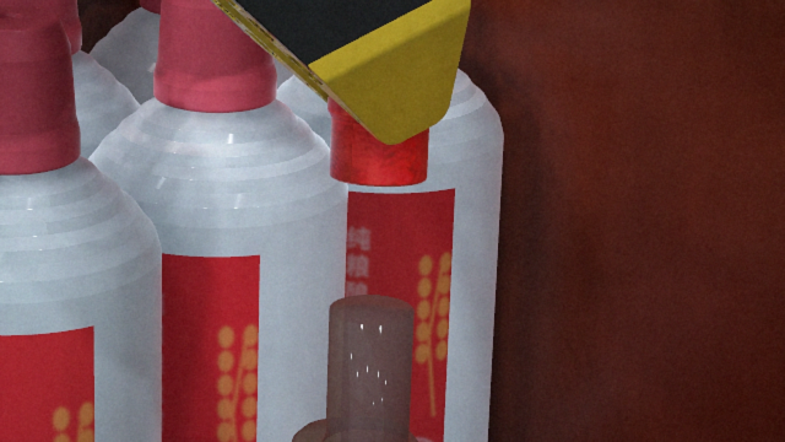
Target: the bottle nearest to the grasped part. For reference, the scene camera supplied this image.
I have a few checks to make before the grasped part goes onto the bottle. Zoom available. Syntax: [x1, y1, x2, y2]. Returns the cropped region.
[250, 70, 510, 330]
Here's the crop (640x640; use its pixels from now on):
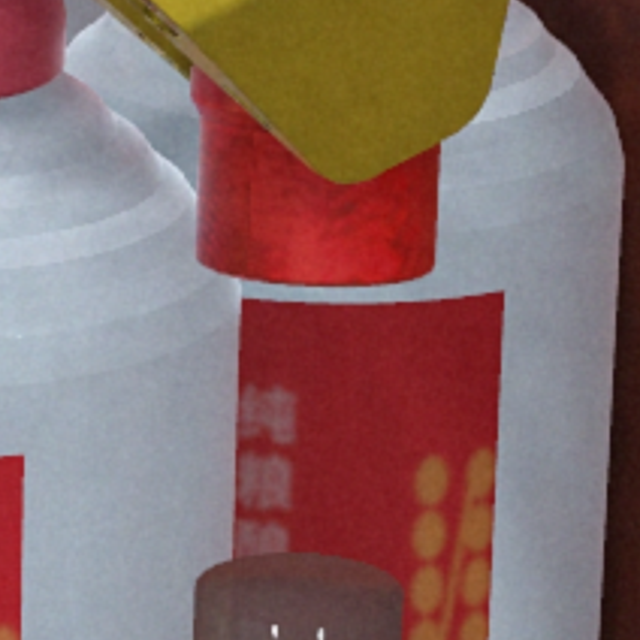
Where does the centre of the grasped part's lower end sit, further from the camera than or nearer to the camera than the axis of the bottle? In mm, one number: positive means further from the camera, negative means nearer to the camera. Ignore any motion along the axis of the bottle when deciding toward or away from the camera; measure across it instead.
0.3
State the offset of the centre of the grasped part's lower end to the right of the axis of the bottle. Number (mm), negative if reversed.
0.4
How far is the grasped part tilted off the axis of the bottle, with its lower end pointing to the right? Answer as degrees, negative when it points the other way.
-0.3
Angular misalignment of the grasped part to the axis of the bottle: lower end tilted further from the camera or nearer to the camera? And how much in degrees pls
nearer, 8.1 degrees
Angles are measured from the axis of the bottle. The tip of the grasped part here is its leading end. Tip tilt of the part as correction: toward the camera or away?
As correction, the tip should be tilted 8.1° away from the camera.
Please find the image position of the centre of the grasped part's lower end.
[314, 267]
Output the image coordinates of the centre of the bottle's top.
[299, 589]
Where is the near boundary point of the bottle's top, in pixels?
[297, 628]
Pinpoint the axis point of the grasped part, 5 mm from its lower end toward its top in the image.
[317, 210]
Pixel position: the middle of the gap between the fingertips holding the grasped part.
[374, 134]
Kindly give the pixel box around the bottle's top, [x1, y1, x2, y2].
[195, 552, 403, 627]
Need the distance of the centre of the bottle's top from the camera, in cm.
50.4 cm
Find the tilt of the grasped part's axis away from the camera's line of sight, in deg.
80.2 degrees
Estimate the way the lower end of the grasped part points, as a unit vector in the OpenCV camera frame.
[-0.04, 0.98, 0.19]
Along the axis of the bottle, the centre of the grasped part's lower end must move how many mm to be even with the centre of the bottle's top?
29.6 mm
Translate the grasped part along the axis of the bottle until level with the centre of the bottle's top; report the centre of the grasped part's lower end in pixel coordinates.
[303, 588]
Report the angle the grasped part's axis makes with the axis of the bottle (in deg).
8.1 degrees
